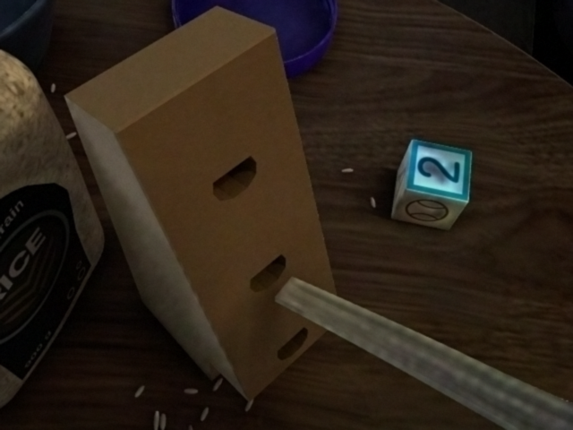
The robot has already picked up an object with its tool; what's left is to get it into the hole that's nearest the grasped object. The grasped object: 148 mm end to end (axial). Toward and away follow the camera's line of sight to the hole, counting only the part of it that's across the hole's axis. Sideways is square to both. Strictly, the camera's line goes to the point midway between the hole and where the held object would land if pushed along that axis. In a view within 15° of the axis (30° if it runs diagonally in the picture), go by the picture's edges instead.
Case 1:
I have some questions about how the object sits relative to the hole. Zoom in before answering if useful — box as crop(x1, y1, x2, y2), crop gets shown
crop(210, 160, 430, 380)
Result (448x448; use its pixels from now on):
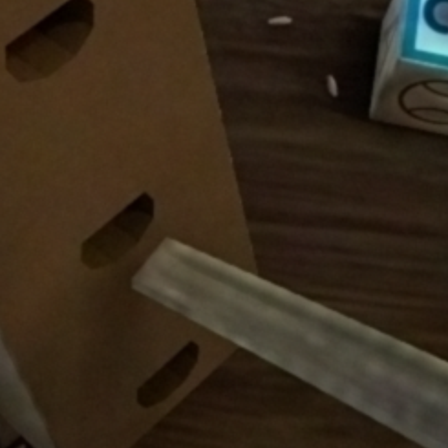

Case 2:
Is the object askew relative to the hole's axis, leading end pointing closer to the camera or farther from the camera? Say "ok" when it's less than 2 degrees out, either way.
closer
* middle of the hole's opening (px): [119, 235]
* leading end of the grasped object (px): [151, 263]
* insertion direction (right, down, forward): [-0.66, -0.44, 0.61]
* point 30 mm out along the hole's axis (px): [256, 341]
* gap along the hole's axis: 7.9 mm
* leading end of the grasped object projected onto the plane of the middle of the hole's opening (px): [118, 237]
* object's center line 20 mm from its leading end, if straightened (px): [244, 336]
